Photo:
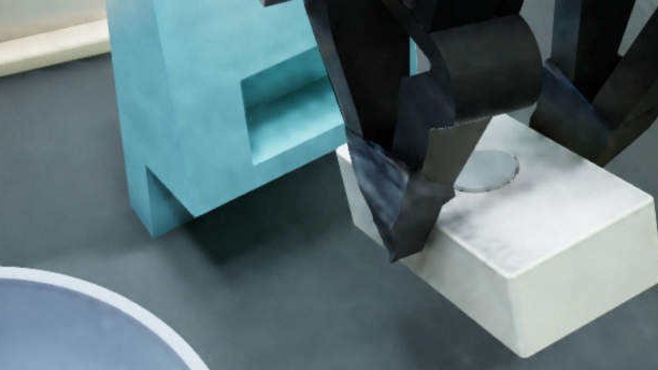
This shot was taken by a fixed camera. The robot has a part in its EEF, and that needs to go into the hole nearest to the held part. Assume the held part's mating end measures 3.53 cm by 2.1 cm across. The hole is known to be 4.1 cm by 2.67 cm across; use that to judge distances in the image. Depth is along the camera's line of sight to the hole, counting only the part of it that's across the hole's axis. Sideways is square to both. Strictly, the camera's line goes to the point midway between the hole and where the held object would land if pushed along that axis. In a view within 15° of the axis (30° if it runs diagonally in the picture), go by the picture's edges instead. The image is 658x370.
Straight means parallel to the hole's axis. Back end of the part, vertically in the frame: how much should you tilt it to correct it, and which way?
4.1°, down
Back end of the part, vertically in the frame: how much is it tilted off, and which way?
4.1°, up
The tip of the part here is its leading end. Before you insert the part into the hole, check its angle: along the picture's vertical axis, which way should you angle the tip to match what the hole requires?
Up
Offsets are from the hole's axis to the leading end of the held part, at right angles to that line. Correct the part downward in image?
Yes
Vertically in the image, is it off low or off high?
High
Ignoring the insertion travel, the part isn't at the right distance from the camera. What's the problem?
It's too far from the camera.
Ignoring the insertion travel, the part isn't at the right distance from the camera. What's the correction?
Bring it closer to the camera.
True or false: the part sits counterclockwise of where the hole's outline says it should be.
True.
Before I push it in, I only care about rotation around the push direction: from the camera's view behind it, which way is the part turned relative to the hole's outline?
Counterclockwise
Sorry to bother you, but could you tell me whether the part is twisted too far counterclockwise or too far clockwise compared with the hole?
Counterclockwise
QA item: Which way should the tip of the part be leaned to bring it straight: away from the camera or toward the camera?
The tip should be leaned 10.3° toward the camera.
